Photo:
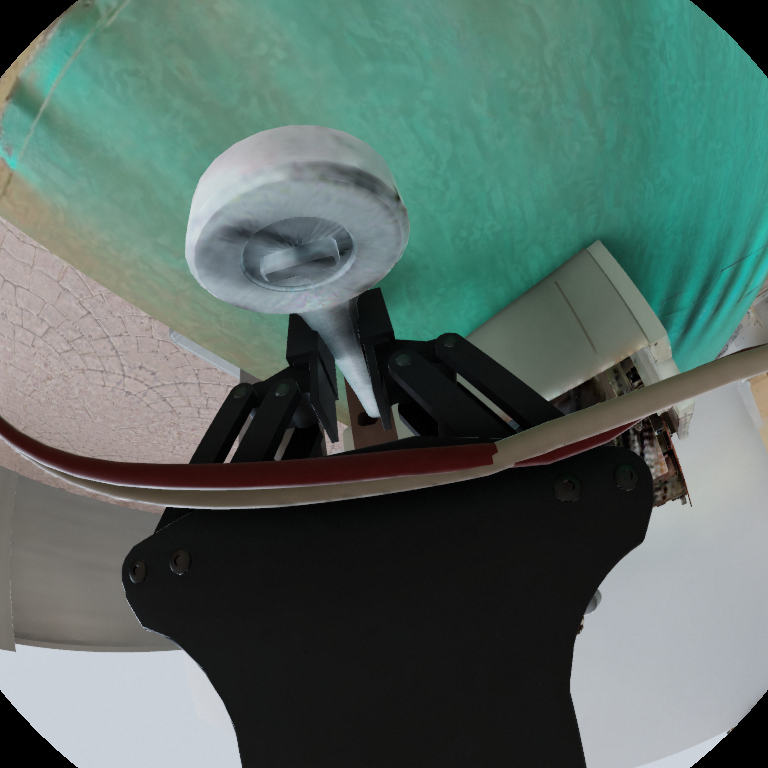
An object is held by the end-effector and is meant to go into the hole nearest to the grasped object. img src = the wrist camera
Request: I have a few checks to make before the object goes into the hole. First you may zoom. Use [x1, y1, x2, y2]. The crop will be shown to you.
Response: [330, 340, 430, 440]
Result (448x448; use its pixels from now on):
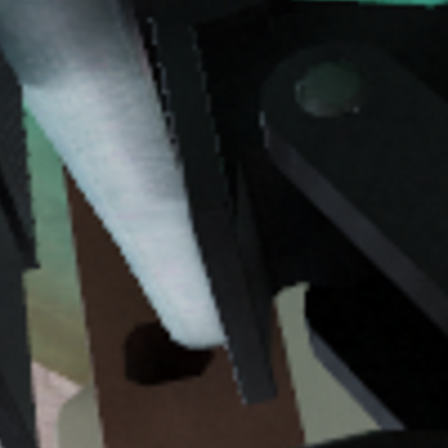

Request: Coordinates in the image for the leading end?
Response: x=210, y=320

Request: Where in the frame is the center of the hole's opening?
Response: x=166, y=350

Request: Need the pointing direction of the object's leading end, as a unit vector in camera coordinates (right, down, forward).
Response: [0.07, 0.27, 0.96]

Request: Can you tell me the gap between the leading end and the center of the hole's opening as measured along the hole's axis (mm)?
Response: 4 mm

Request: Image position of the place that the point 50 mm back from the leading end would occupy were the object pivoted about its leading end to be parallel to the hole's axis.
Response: x=145, y=103

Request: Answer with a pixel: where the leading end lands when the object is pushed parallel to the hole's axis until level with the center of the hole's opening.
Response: x=214, y=332

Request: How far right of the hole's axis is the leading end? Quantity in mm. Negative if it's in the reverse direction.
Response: 7

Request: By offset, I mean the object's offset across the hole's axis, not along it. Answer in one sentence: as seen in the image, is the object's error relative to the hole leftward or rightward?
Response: Its error is rightward.

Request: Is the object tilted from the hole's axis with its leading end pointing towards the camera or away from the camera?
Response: Away

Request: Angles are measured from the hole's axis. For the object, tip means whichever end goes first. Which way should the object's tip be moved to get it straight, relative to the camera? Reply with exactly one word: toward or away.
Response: toward

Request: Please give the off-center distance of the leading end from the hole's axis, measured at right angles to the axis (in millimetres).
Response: 7 mm
